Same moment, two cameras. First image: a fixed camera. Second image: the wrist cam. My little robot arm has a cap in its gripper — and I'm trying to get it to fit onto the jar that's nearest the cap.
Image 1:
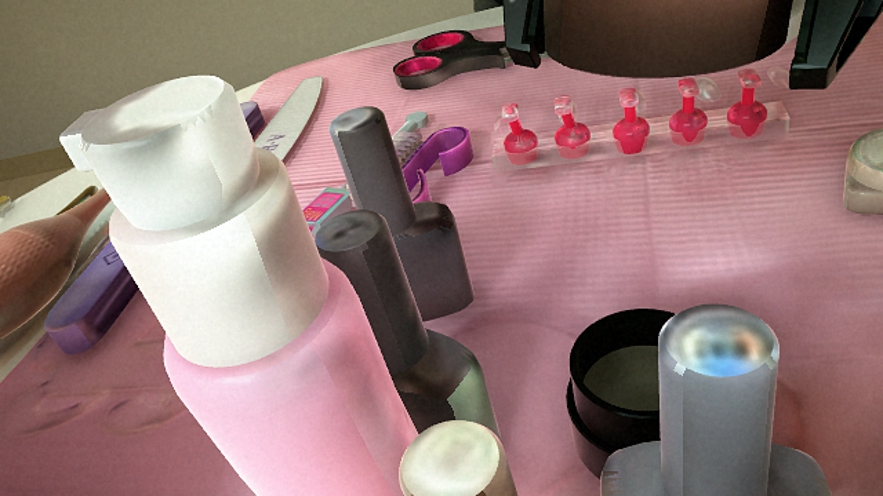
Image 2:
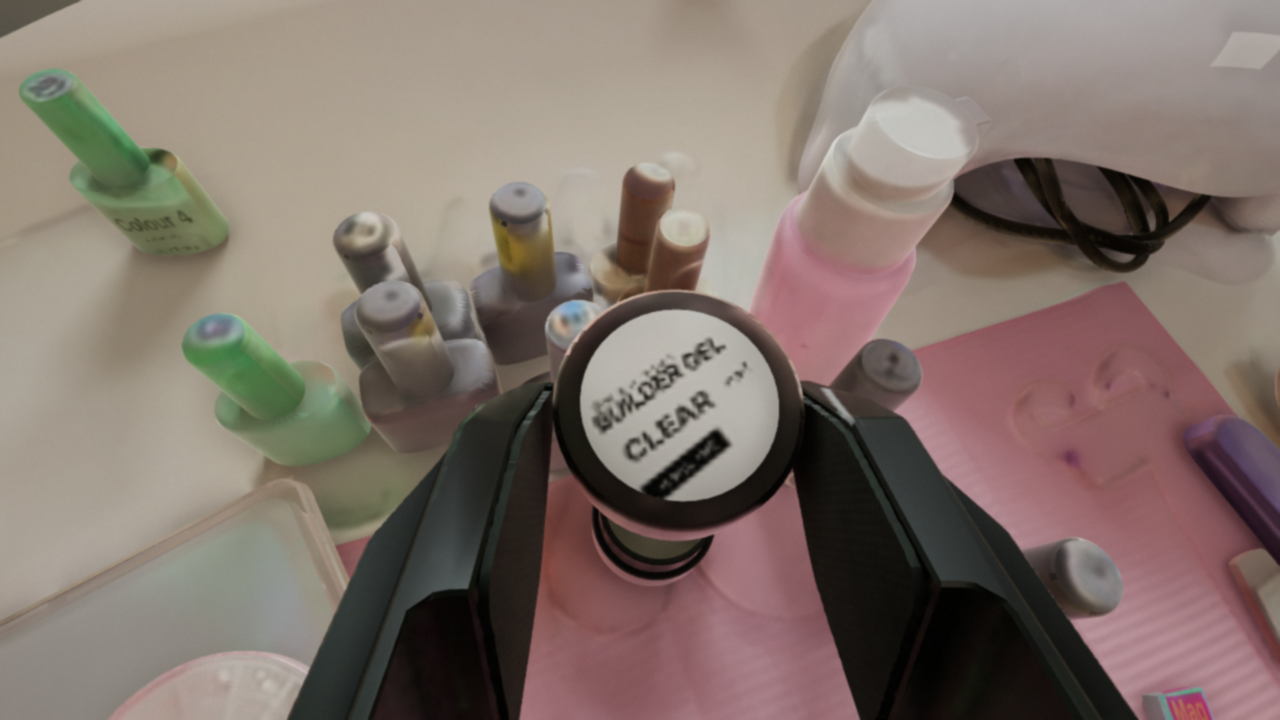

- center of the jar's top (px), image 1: (642, 357)
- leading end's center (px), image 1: (659, 40)
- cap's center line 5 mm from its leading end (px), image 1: (661, 9)
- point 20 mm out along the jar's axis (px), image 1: (637, 290)
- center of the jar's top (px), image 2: (658, 503)
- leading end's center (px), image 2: (672, 426)
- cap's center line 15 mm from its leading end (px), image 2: (680, 401)
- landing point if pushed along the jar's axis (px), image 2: (638, 519)
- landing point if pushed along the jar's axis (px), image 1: (674, 349)
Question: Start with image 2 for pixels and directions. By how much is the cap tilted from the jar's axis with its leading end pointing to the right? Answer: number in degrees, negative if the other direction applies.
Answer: 3
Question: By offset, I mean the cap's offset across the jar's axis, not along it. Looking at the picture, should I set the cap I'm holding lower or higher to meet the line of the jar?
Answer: higher
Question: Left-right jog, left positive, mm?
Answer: -6 mm
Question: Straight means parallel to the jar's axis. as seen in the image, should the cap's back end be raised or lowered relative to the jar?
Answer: it should be raised.
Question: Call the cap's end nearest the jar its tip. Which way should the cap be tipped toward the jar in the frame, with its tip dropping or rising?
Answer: dropping
